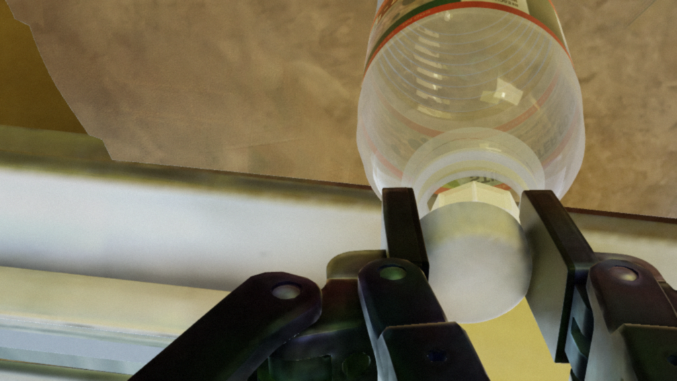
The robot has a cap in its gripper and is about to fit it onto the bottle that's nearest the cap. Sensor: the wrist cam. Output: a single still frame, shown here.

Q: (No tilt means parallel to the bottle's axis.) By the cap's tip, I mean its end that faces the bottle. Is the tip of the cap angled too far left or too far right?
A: Too far left
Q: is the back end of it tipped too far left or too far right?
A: right
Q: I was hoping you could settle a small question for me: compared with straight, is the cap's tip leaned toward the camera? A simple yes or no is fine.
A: No
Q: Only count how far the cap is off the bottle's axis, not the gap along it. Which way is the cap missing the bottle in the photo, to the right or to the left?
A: It's missing it to the left.
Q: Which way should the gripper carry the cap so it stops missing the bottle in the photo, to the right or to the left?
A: It should carry it to the right.
